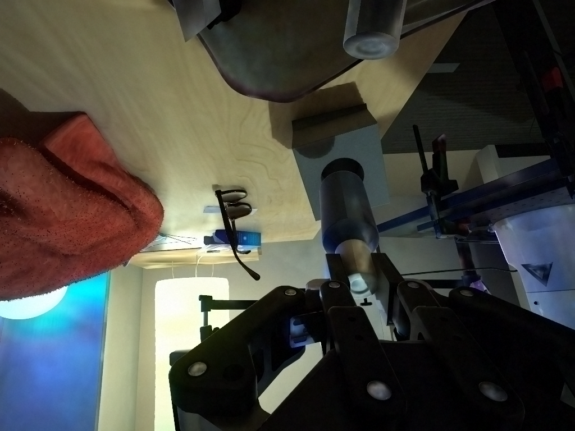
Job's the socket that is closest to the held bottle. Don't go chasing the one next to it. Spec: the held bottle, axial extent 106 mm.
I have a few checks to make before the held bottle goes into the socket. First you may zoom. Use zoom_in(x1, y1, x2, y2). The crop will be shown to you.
zoom_in(220, 130, 450, 360)
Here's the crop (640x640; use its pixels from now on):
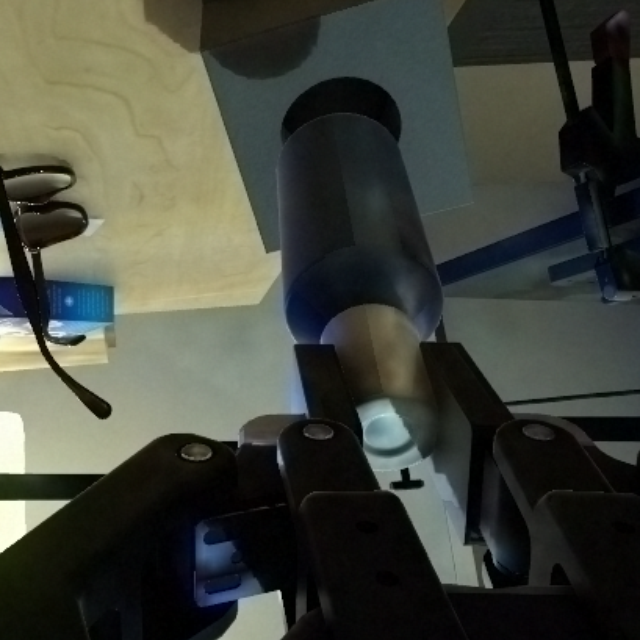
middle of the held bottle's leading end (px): (337, 164)
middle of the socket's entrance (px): (340, 132)
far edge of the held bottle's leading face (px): (350, 213)
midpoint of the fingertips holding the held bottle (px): (373, 387)
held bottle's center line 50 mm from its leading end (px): (359, 264)
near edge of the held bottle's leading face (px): (323, 112)
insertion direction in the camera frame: [0.04, -0.54, 0.84]
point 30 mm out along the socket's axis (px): (352, 176)
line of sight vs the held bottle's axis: 29°
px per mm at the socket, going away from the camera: 2.7
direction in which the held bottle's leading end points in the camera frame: [0.05, -0.55, 0.83]
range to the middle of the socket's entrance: 27.8 cm
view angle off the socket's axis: 27°
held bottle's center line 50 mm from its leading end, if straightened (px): (361, 262)
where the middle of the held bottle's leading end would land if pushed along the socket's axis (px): (326, 119)

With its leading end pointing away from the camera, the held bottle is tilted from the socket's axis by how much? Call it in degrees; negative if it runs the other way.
-1

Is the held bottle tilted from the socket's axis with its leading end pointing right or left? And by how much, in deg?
right, 1°

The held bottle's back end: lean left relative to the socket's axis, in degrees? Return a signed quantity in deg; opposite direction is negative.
+1

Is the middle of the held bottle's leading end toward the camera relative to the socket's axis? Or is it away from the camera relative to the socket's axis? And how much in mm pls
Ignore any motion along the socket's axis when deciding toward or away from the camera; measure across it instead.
toward, 6 mm

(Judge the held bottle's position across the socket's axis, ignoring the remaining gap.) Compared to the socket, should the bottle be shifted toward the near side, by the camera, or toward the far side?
Toward the far side, 6 mm.

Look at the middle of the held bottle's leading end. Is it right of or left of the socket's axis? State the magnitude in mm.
left, 3 mm
